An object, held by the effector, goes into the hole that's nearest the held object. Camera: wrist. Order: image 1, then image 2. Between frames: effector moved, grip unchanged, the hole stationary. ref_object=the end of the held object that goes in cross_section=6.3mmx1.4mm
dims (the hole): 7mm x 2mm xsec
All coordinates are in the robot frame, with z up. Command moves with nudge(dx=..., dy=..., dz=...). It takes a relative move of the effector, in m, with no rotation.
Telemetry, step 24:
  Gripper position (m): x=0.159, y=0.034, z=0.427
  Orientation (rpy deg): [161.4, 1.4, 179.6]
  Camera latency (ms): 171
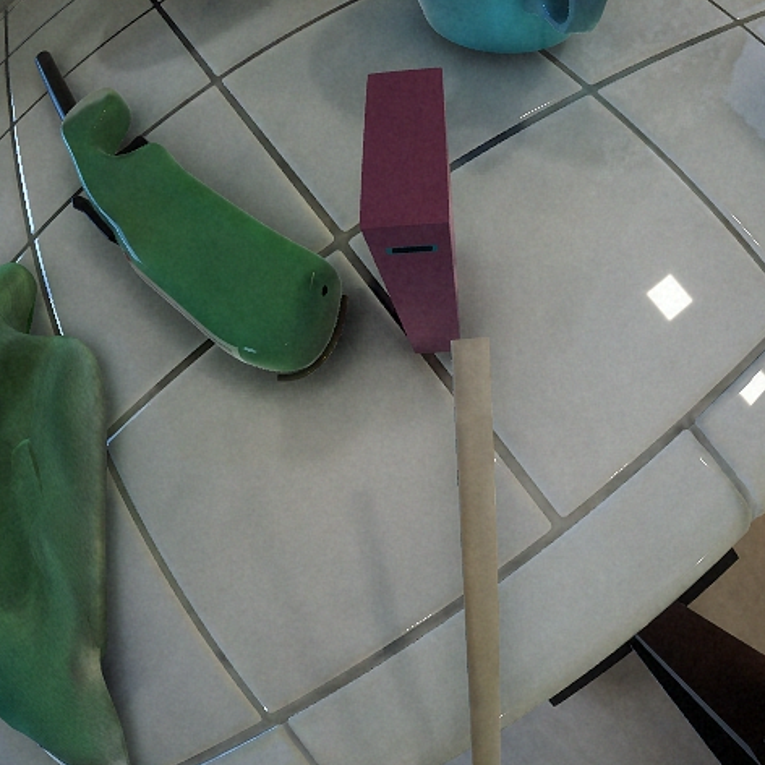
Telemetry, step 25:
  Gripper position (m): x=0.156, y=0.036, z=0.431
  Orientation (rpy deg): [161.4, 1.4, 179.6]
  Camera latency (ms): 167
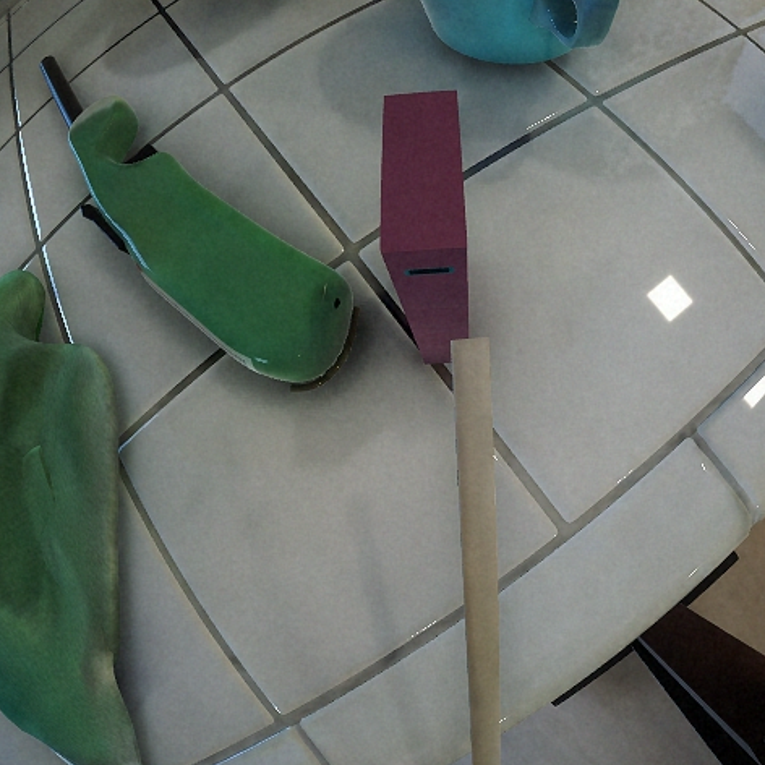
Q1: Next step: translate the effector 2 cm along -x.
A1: nudge(dx=-0.020, dy=0.000, dz=0.000)
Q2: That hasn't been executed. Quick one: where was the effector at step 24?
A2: x=0.159, y=0.034, z=0.427
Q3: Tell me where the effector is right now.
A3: x=0.156, y=0.036, z=0.431
